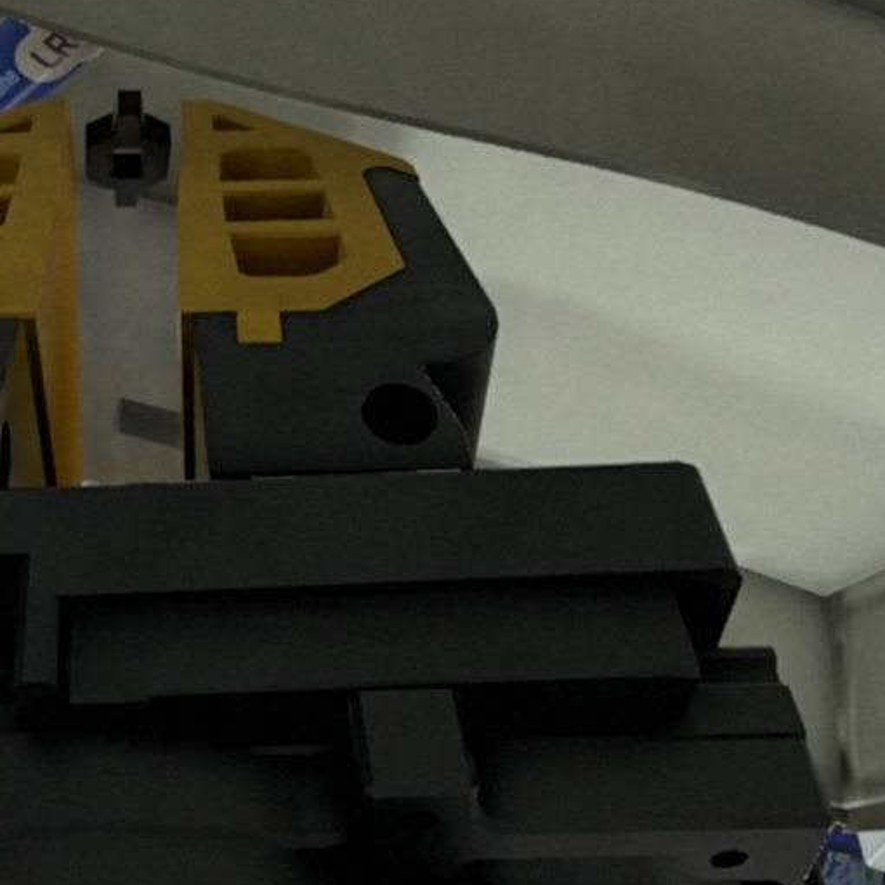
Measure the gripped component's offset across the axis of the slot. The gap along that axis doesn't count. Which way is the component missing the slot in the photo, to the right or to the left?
It's missing it to the left.
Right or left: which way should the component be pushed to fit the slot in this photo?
It should be pushed to the right.
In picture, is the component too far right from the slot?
No
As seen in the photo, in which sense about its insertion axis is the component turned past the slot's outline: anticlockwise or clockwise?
anticlockwise
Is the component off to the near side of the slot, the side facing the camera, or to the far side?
far
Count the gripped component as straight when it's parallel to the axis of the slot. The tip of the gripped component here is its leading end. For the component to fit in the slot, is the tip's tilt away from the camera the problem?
Yes
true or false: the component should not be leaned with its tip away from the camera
true
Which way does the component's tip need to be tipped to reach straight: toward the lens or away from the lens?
Toward the lens, by 5°.
